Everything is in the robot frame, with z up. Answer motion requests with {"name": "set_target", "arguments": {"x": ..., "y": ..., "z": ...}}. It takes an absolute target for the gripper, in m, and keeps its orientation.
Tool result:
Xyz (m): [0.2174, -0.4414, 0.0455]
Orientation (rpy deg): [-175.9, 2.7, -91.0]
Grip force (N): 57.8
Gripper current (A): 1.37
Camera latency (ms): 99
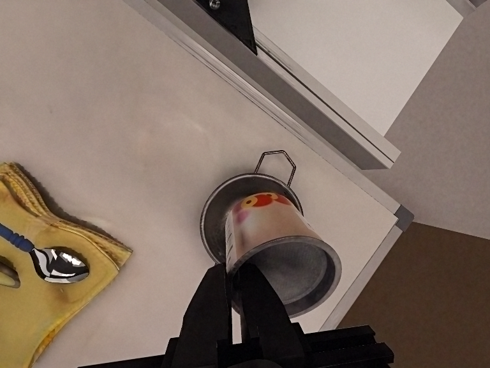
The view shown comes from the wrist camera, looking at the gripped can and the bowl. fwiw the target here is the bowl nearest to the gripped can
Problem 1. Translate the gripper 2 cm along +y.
{"name": "set_target", "arguments": {"x": 0.2174, "y": -0.4214, "z": 0.0455}}
